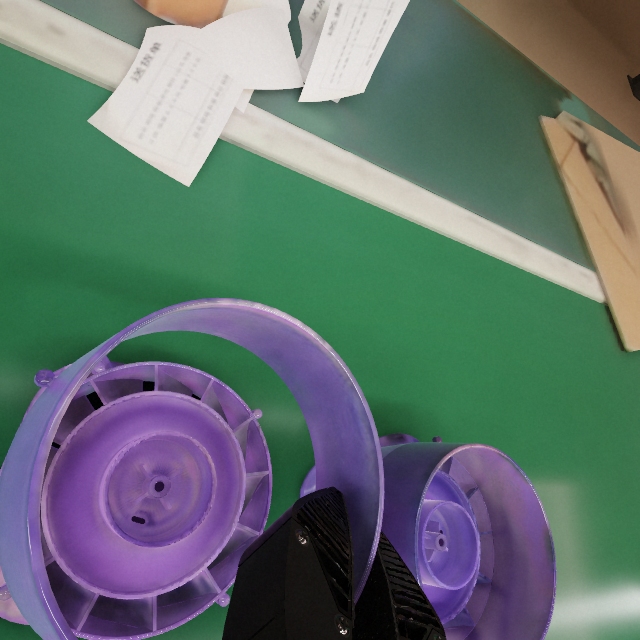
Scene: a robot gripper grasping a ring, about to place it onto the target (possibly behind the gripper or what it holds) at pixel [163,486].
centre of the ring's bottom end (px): (192, 477)
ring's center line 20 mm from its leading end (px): (213, 475)
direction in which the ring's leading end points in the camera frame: [-0.60, 0.30, 0.74]

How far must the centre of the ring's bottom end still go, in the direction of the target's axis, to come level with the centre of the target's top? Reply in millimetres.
Unclear from nearly end-on: about 32 to 55 mm. A side view would help.
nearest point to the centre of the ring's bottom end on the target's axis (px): (183, 486)
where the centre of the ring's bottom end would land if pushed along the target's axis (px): (172, 478)
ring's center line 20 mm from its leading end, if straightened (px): (207, 476)

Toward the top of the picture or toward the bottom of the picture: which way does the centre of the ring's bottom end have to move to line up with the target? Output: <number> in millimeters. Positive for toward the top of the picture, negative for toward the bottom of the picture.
-3.6

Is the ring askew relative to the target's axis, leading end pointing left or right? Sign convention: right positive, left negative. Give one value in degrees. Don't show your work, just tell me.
-6

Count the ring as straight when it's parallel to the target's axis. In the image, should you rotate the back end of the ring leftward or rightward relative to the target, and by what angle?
Leftward, 6°
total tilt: 6°
